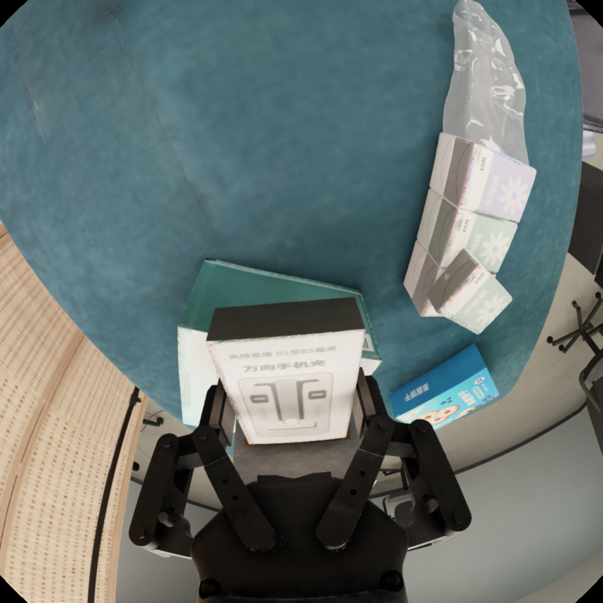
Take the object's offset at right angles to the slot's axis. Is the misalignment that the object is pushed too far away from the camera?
No
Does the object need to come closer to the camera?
No.
